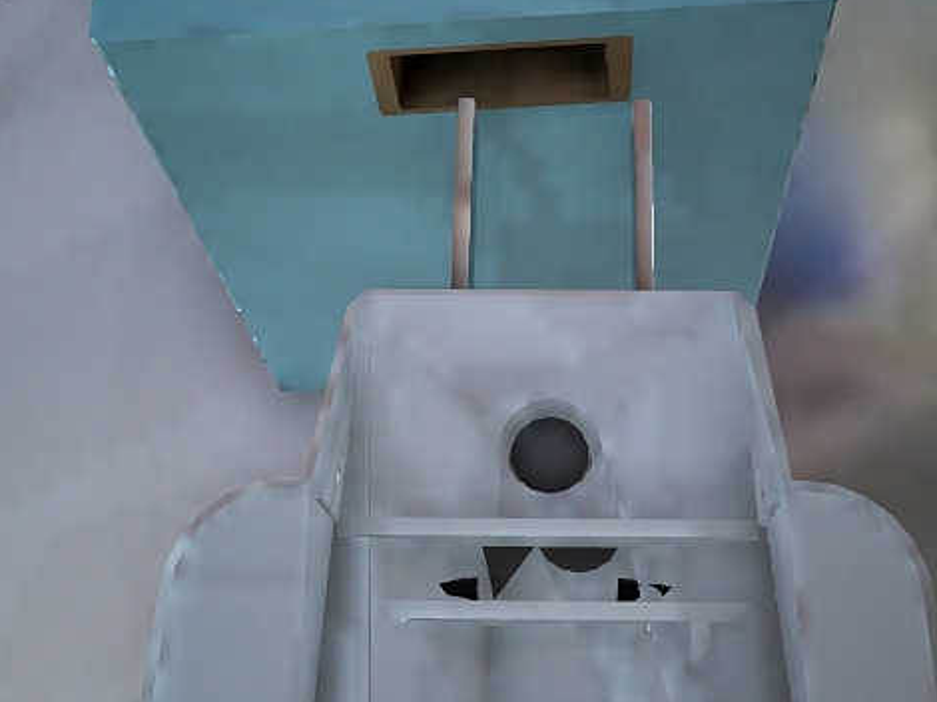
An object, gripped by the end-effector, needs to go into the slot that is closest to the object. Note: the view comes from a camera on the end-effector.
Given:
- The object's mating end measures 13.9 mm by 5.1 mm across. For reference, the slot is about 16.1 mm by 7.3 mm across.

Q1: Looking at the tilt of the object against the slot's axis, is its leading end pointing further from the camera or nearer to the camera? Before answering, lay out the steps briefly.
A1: Leading end at (554, 114)
30 mm back along its center line: (550, 517)
If it were straight, that would be at (581, 510)
The difference has a component of 6.9 px further from the camera
At about 4.3 px/mm, that's 6.9 / 4.3 = 1.6 mm
Its rear end leans asin(1.6 / 30) = 3° that way, so its leading end points nearer to the camera
So: Nearer
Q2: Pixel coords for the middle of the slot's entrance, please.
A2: (502, 77)
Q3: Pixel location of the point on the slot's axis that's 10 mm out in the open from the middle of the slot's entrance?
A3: (508, 194)
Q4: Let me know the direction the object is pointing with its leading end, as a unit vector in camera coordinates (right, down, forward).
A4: [0.01, -0.93, 0.36]
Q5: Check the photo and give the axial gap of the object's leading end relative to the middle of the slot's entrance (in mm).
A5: 3.7
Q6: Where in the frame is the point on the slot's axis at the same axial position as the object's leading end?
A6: (504, 119)
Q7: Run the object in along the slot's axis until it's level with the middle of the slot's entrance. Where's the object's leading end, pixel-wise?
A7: (551, 72)
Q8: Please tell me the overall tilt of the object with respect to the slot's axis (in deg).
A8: 5
